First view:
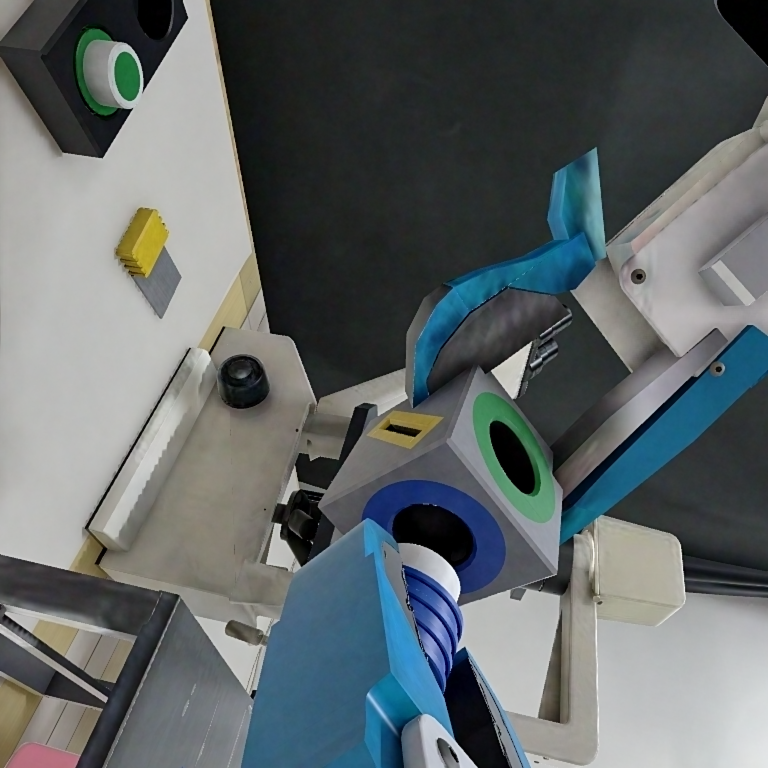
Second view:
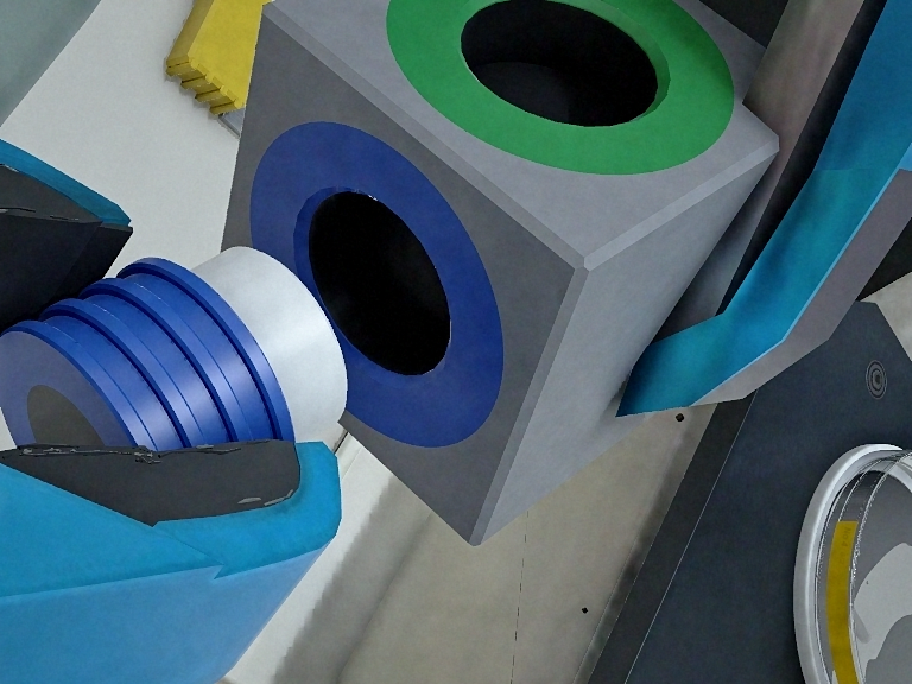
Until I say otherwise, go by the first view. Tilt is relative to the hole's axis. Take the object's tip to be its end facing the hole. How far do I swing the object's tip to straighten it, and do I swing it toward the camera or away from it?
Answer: 2°, away from the camera
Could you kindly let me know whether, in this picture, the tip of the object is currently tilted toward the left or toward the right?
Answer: The tip is tilted toward the right.
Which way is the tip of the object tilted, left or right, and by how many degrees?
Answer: Right, 4 degrees
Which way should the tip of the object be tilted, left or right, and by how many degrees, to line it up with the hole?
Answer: Left, 4 degrees
